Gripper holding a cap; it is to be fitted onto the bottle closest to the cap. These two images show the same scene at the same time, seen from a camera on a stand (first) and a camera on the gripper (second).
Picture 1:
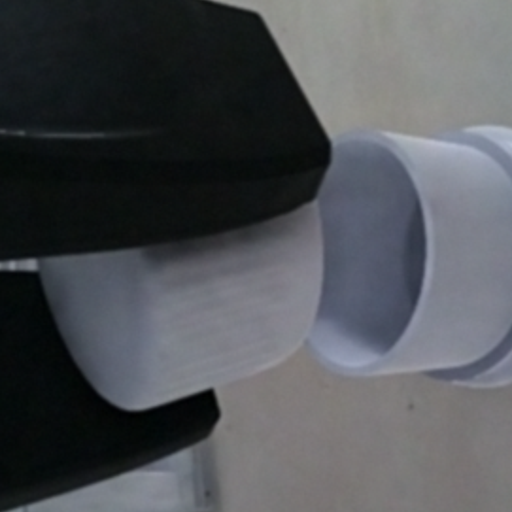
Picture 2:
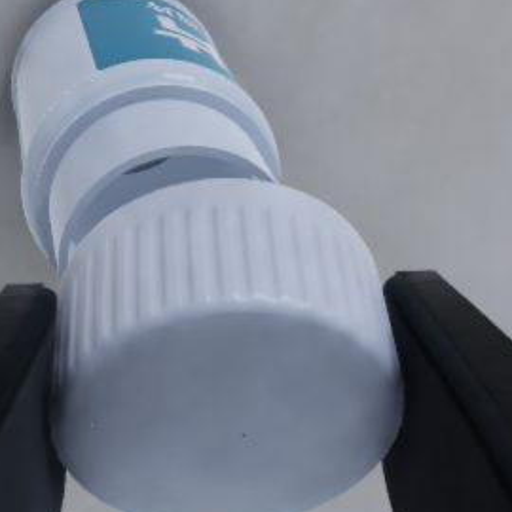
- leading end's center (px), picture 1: (224, 213)
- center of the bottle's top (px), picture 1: (348, 252)
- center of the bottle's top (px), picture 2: (180, 257)
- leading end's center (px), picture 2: (219, 300)
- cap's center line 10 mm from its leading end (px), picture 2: (225, 368)
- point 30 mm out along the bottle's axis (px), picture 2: (231, 396)
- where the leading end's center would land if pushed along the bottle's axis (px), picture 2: (192, 233)
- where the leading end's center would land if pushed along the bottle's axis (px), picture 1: (344, 223)

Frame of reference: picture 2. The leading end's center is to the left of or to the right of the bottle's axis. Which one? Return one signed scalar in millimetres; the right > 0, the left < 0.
2

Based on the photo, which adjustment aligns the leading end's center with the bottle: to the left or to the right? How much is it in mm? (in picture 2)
2 mm left

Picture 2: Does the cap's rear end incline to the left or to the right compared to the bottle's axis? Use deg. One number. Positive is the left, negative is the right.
12

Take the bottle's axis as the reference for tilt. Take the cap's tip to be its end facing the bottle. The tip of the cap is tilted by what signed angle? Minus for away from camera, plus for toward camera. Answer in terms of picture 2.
+11°

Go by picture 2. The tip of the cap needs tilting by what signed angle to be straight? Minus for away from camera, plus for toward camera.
-11°

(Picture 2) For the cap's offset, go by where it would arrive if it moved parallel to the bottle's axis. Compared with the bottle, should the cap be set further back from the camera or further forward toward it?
Further back

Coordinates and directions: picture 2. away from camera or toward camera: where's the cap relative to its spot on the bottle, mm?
toward camera, 3 mm
